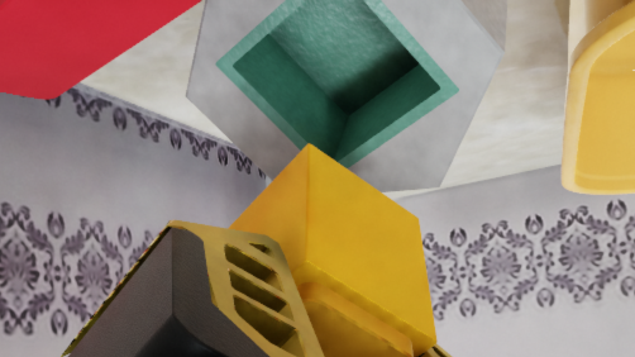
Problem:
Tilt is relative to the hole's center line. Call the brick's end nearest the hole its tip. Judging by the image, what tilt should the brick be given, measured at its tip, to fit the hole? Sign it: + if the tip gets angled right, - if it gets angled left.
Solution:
10.8°

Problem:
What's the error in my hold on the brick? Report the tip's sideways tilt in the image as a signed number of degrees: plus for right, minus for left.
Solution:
-10.8°

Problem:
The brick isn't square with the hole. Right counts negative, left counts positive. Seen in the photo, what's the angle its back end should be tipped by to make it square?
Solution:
10.8°

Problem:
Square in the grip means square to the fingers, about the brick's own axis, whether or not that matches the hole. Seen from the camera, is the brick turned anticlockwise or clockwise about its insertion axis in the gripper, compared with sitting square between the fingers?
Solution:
Clockwise

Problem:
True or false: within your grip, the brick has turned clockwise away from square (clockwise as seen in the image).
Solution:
True

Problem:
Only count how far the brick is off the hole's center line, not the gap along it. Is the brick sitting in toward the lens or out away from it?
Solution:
out

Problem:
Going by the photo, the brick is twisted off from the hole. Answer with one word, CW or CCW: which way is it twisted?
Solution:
CCW

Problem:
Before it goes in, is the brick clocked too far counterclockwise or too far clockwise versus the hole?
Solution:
counterclockwise

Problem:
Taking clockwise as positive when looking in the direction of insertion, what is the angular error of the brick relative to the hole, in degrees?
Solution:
-7.1°

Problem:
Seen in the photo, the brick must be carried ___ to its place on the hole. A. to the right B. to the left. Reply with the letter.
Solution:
B

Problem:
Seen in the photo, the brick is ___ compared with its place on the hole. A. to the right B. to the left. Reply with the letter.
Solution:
A

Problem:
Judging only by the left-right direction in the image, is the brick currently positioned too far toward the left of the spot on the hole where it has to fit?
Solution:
No
